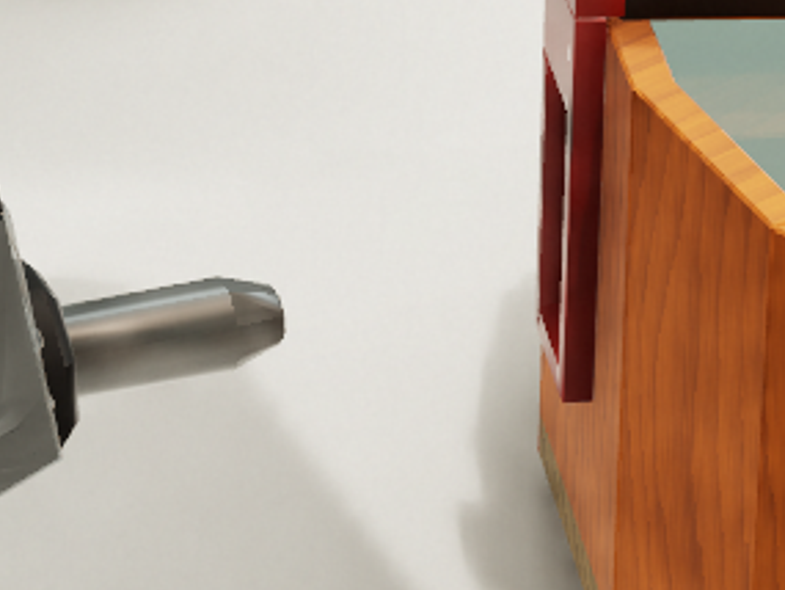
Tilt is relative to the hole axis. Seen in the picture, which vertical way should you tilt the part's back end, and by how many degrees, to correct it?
Up, 7°
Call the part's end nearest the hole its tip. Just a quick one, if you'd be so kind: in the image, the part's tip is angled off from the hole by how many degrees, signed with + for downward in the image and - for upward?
-7°
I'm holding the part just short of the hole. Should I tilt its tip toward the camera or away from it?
Toward the camera.
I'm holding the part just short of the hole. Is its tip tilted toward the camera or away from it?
Away from the camera.
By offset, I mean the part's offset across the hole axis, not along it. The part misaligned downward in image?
Yes
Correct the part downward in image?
No
